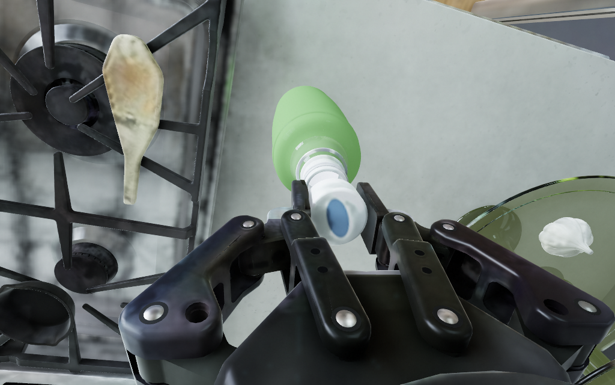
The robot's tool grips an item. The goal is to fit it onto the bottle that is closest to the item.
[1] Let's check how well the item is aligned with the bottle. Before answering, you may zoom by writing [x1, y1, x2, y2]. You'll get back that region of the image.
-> [270, 130, 390, 250]
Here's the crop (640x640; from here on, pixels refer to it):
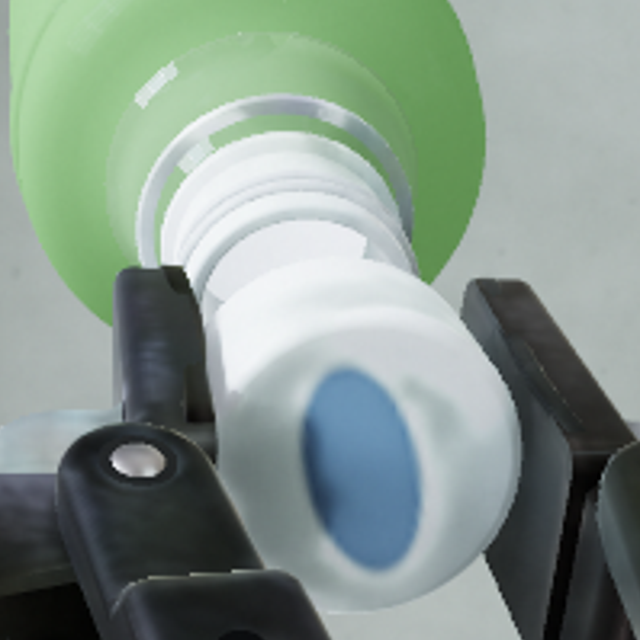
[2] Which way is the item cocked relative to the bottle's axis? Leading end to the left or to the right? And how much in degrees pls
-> left, 3 degrees
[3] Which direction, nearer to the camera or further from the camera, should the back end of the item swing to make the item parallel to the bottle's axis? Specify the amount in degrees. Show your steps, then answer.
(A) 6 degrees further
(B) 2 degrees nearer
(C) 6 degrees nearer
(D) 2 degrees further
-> If it were straight, the item would be seen about 29° from end-on
It's seen about 23° from end-on
Its back end leans 29 - 23 = 6° nearer to the camera, so its leading end points further from the camera
=> A
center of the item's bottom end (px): x=330, y=403
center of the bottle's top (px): x=301, y=314
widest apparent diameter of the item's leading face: 307 px
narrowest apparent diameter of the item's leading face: 280 px
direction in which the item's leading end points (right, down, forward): [-0.10, -0.32, 0.94]
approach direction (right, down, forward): [-0.08, -0.43, 0.90]
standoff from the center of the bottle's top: 20.9 mm
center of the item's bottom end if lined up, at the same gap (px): x=330, y=404
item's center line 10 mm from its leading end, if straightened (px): x=346, y=453
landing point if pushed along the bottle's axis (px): x=301, y=313
